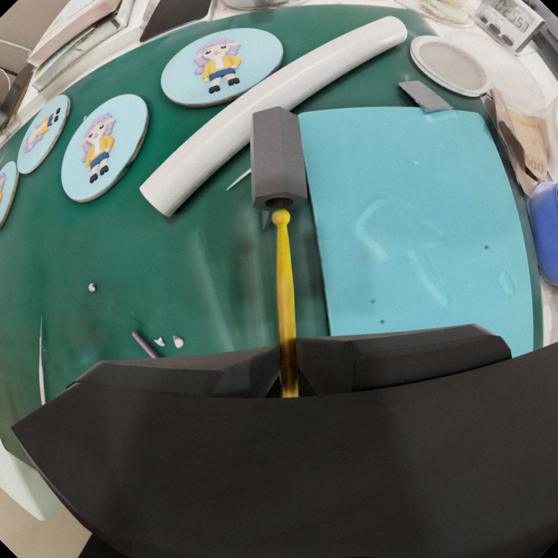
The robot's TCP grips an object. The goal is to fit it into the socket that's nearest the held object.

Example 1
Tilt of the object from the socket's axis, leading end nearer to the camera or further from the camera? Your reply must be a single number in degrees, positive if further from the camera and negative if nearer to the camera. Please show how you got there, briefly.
If it were straight, the object would be seen about 70° from end-on
It's seen about 73° from end-on
Its rear end leans 73 - 70 = 3° further from the camera, so its leading end points nearer to the camera
Final answer: -3
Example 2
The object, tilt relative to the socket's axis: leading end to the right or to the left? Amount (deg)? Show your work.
Leading end at [280, 208]
50 mm back along its center line: [287, 340]
If it were straight, that would be at [288, 341]
The difference has a component of 0.9 px to the left
At about 2.71 px/mm, that's 0.9 / 2.71 = 0.3 mm
Its rear end leans asin(0.3 / 50) = 0° that way
Final answer: 0°
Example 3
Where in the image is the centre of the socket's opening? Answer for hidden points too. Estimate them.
[279, 203]
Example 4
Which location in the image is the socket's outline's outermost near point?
[278, 197]
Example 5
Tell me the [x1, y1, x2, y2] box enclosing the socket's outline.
[264, 197, 293, 207]
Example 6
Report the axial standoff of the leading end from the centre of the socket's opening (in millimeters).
1.6 mm
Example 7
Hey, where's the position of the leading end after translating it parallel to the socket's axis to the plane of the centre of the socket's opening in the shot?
[279, 204]
